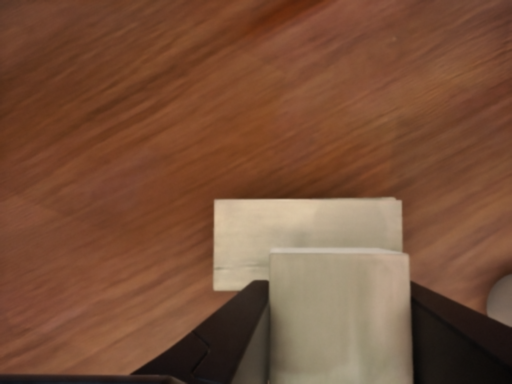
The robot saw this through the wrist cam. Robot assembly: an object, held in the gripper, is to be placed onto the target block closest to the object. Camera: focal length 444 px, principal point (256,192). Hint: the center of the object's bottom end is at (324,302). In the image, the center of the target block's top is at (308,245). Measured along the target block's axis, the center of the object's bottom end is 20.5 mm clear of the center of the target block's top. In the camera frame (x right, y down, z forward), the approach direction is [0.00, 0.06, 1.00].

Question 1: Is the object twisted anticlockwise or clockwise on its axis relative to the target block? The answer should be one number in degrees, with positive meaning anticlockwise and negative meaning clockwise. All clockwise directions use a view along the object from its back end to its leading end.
+0.3
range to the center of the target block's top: 14.3 cm
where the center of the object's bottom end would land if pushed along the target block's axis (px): (314,290)
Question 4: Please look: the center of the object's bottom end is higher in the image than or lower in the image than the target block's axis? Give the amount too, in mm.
14.1 mm lower
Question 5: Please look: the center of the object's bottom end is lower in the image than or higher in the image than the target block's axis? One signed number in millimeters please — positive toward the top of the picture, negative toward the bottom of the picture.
-14.1
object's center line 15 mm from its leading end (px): (331,312)
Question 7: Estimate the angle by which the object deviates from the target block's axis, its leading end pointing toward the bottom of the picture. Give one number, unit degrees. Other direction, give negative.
+1.8
